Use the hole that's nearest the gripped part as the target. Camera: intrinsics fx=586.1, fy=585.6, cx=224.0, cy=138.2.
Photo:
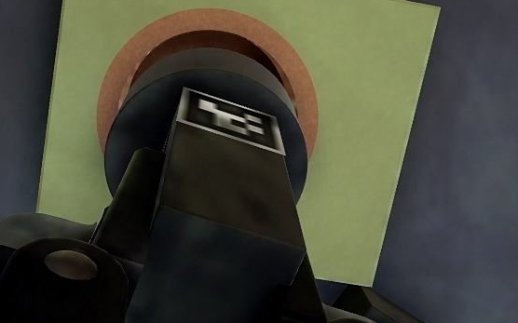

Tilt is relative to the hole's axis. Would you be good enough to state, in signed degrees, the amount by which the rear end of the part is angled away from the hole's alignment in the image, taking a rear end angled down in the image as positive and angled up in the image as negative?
+10°

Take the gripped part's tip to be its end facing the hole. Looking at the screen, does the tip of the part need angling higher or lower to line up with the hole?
Lower

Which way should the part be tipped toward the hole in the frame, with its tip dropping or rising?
dropping

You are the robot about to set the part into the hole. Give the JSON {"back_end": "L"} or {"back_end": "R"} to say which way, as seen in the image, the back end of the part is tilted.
{"back_end": "L"}

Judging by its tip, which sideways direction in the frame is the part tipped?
Right

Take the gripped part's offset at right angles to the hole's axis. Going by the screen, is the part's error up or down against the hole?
The error is down on the screen.

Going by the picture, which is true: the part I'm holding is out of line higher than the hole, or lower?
lower

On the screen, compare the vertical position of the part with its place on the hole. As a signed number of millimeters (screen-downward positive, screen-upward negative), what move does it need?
-2.0 mm
